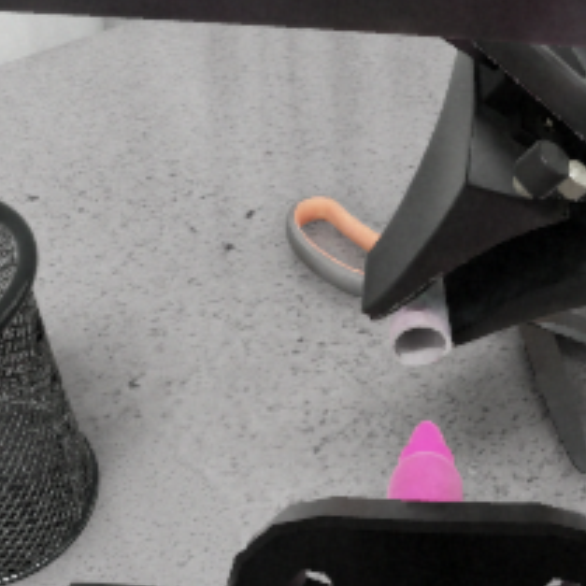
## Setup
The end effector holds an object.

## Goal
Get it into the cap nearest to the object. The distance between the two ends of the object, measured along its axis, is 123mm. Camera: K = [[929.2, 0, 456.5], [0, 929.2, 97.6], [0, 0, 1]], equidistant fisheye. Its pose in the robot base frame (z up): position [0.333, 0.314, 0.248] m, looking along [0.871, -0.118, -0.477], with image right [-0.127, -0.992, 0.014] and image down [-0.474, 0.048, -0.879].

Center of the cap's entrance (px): [419, 345]
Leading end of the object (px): [427, 424]
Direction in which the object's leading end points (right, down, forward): [-0.02, -0.15, 0.99]
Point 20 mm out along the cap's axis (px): [427, 408]
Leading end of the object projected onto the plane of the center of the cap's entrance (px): [419, 353]
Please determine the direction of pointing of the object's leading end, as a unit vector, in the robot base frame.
[0.94, -0.11, -0.34]
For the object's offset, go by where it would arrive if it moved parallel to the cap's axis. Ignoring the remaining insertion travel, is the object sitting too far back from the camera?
Yes.
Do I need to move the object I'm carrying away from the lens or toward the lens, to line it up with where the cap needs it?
I need to move it toward the lens.
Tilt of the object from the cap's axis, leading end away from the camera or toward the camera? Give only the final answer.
Away
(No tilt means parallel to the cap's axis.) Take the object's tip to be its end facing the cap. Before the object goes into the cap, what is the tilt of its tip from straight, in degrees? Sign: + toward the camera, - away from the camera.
-23°
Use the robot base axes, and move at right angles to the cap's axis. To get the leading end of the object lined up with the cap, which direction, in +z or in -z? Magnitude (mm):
+z, 3 mm
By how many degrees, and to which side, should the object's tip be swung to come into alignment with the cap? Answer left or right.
4 degrees, left
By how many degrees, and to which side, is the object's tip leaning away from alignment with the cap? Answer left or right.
4 degrees, right
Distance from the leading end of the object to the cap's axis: 3 mm
